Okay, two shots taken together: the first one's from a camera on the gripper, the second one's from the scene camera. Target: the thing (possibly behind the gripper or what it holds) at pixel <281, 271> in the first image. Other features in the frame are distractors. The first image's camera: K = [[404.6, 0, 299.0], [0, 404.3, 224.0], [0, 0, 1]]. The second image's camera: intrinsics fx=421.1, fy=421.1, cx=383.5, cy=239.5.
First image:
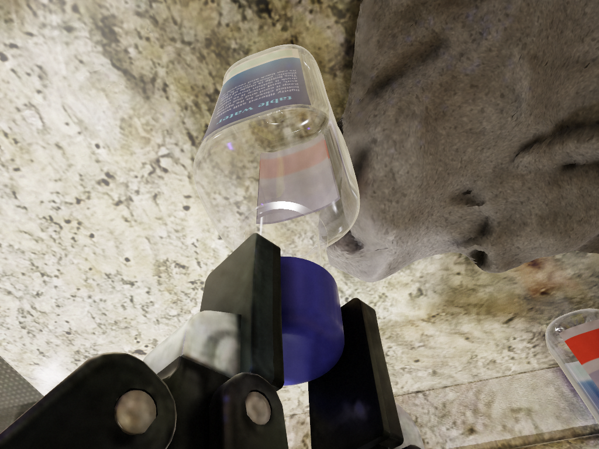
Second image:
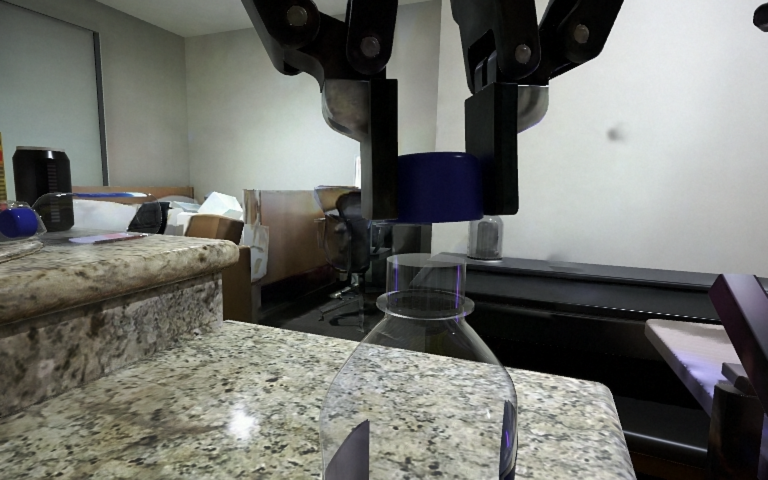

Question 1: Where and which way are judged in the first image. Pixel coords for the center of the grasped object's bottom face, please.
x=282, y=295
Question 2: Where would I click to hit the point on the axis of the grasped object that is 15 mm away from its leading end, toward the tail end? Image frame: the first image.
x=283, y=342
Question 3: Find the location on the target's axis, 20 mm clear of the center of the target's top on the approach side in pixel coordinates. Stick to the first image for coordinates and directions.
x=282, y=320
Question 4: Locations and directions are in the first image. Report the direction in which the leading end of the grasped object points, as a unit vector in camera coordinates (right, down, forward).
[-0.05, -0.63, 0.77]
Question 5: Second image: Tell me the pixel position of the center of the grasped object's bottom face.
x=432, y=220
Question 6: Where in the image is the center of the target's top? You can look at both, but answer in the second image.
x=426, y=259
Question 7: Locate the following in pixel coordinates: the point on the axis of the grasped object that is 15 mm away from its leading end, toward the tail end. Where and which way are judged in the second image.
x=431, y=172
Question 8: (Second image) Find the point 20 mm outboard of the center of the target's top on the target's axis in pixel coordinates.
x=428, y=196
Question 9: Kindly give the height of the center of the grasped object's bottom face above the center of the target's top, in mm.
12.6
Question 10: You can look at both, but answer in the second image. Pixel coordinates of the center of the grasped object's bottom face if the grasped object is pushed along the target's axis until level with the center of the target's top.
x=431, y=260
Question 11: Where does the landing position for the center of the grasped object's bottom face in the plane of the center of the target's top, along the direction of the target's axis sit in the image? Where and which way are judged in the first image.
x=281, y=266
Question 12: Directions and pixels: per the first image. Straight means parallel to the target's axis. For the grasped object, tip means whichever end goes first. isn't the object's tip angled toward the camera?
yes
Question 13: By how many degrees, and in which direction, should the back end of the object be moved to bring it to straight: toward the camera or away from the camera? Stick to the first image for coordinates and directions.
5°, toward the camera
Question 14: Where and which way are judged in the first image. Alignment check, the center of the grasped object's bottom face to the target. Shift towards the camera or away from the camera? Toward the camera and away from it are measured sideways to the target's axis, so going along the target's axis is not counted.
away
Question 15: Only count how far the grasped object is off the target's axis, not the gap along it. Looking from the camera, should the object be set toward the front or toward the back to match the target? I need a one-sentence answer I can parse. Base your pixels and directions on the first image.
It should be set toward the back.
